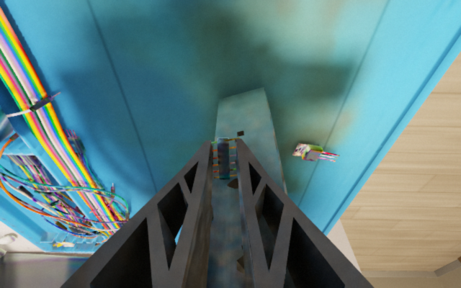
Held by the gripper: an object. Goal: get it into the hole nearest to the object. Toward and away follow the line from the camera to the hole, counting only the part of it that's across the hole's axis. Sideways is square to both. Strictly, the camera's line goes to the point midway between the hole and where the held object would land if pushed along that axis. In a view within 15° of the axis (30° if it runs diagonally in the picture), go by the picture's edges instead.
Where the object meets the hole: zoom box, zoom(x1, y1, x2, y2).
zoom(180, 100, 280, 200)
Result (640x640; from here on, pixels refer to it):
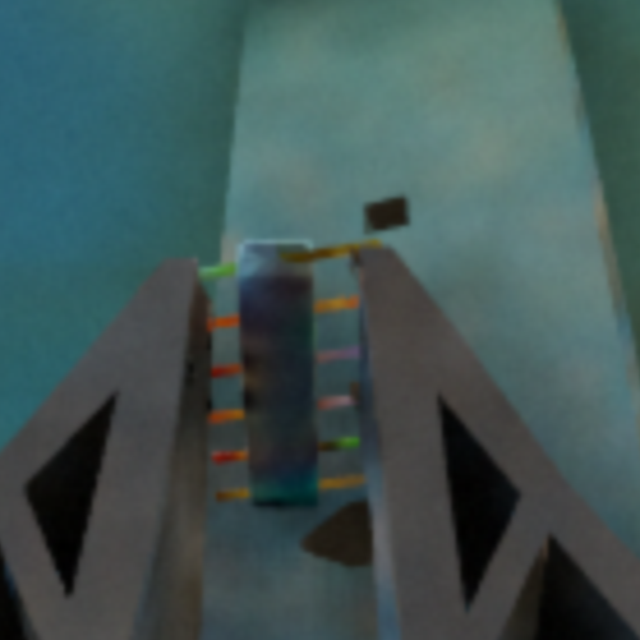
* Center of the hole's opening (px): (393, 525)
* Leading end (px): (297, 499)
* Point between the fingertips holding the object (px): (293, 372)
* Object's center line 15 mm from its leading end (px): (292, 283)
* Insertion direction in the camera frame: [0.31, 0.70, 0.64]
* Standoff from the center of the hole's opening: 3.0 mm
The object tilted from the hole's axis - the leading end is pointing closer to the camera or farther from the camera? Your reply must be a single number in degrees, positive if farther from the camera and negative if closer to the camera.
7
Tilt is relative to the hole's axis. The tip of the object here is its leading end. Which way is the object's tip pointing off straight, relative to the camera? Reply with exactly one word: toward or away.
away
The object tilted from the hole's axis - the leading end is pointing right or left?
Left
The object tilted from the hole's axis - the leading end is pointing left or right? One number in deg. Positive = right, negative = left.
-17
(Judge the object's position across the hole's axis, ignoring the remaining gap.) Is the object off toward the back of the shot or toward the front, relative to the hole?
Toward the back
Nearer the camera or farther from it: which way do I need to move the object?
Nearer the camera.
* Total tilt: 18°
